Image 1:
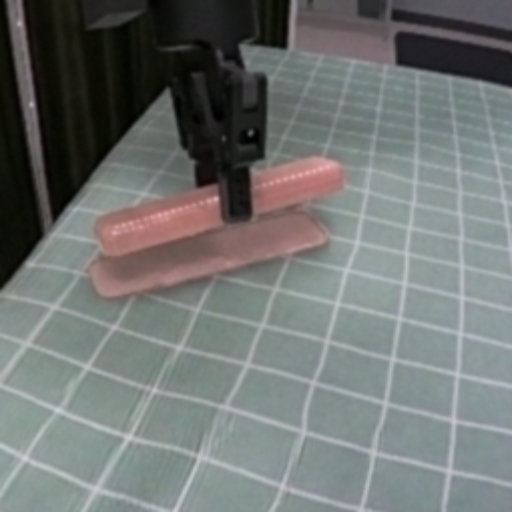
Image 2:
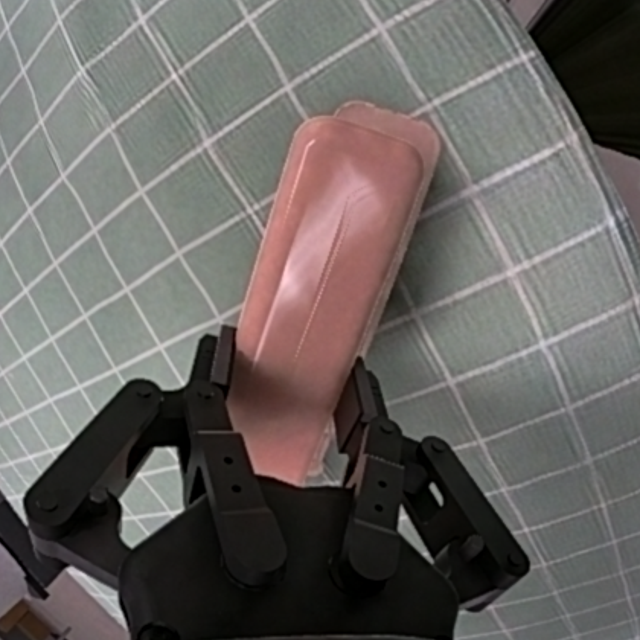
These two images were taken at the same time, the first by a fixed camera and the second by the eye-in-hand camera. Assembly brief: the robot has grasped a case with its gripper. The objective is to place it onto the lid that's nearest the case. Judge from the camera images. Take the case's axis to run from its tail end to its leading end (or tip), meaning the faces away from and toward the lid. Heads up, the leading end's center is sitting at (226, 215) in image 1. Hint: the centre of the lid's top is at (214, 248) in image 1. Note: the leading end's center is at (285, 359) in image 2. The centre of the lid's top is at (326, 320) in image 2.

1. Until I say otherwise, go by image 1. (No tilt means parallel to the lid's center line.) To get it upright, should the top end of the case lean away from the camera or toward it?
toward

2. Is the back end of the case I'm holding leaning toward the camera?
No.

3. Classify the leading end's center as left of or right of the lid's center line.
Right

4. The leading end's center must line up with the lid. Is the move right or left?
Left

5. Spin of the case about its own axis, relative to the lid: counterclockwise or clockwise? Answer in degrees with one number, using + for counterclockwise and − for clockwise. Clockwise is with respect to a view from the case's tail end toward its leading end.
-1

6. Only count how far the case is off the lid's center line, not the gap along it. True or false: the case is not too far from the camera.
True
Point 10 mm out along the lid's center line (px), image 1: (214, 238)
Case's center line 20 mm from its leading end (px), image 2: (287, 387)
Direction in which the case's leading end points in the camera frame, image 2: [-0.12, -0.31, 0.94]
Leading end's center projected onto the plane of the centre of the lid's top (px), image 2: (310, 325)
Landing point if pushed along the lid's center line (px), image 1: (224, 251)

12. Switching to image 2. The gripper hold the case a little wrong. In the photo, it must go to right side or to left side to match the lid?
Right side
